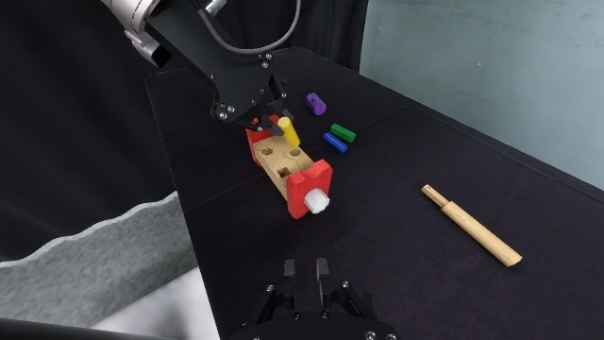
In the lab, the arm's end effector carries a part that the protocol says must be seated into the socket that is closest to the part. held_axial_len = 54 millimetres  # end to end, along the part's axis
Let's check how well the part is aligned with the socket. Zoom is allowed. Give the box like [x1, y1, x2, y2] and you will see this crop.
[260, 90, 360, 190]
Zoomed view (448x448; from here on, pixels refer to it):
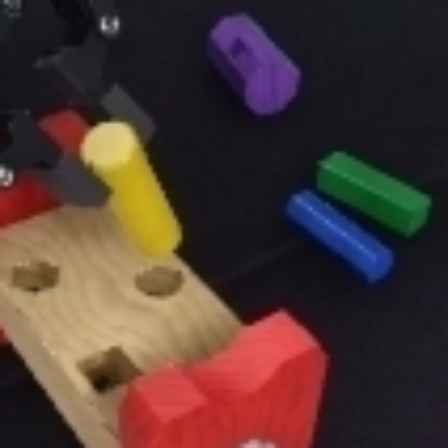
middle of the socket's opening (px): (159, 281)
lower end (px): (158, 237)
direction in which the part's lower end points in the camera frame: [0.22, 0.34, 0.91]
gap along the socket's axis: 1.64 cm
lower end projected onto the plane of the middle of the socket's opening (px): (158, 274)
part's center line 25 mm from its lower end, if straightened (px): (157, 174)
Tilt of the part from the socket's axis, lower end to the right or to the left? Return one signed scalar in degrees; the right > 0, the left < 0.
14
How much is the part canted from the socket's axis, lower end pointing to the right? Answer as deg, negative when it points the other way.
14
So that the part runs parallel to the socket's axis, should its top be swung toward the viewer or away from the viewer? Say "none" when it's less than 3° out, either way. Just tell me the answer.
away
